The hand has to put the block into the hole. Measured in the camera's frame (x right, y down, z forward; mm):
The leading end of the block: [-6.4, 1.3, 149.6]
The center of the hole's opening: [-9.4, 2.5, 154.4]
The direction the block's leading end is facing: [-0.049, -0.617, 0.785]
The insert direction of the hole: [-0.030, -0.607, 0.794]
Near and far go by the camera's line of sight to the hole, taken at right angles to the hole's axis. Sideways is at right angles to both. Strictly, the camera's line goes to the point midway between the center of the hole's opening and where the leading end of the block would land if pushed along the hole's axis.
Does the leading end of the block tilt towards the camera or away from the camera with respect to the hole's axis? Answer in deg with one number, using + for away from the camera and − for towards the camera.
-1
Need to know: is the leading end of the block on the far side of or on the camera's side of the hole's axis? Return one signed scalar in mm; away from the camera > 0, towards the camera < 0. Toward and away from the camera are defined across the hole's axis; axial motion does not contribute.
-3.9
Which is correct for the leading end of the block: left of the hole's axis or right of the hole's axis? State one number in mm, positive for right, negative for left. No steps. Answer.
2.7
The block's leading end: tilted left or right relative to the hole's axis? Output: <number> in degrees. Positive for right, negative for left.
-1
